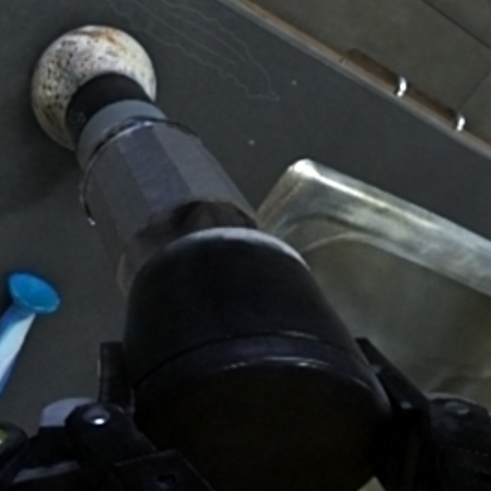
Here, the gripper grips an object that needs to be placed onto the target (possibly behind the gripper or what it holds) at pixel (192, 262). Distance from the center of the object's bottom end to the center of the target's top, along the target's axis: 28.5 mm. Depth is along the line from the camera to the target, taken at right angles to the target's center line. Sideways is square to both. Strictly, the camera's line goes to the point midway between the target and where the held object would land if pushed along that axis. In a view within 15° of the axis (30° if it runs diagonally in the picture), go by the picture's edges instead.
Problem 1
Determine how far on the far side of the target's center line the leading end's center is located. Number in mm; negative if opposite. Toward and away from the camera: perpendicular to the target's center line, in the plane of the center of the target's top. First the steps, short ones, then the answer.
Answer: Leading end at (218, 301), target at (192, 262)
Gap along the axis ≈ 28.5 mm
Pushed straight on, it lands at (184, 242)
Its miss has a component of 21.5 px to the near side
Scale that way ≈ 2.4 px/mm
Offset = 21.5 / 2.4 = 9.0 mm
So: -9.0
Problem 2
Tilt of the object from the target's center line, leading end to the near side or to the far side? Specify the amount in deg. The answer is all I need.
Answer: Far side, 6 deg
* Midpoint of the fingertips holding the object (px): (227, 370)
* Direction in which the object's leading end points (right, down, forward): [0.00, -0.63, 0.78]
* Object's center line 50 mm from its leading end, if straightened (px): (301, 449)
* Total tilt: 13 deg
